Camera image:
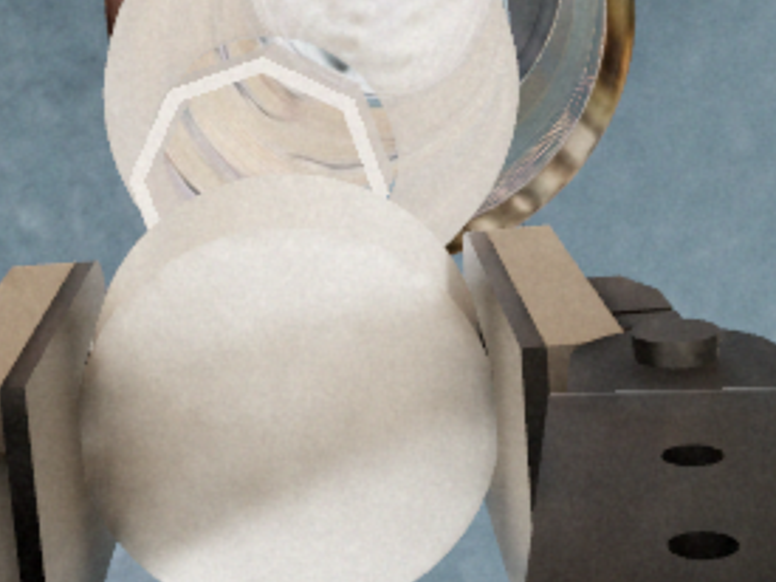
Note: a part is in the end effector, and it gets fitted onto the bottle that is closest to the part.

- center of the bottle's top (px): [258, 186]
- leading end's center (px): [289, 359]
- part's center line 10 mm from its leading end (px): [288, 412]
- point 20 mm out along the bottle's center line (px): [232, 234]
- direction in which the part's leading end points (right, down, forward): [-0.02, -0.25, 0.97]
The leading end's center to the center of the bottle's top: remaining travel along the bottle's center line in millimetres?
Hard to tell from nearly end-on: about 24 to 42 mm. A look from the side would settle it.
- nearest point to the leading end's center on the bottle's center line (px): [211, 272]
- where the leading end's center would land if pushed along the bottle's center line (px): [321, 257]
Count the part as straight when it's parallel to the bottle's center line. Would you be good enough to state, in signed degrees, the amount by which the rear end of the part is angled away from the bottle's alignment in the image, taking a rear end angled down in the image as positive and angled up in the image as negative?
+5°
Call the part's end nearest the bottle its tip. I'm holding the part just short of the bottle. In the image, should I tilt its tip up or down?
Down
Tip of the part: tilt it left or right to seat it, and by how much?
Right by 5°
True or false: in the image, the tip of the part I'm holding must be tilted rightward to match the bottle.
True
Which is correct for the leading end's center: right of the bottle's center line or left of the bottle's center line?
right
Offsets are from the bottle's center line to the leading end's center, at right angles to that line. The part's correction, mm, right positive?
-6.1 mm
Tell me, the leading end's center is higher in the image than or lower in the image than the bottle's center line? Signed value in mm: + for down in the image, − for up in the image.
6.9
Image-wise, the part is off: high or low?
Low
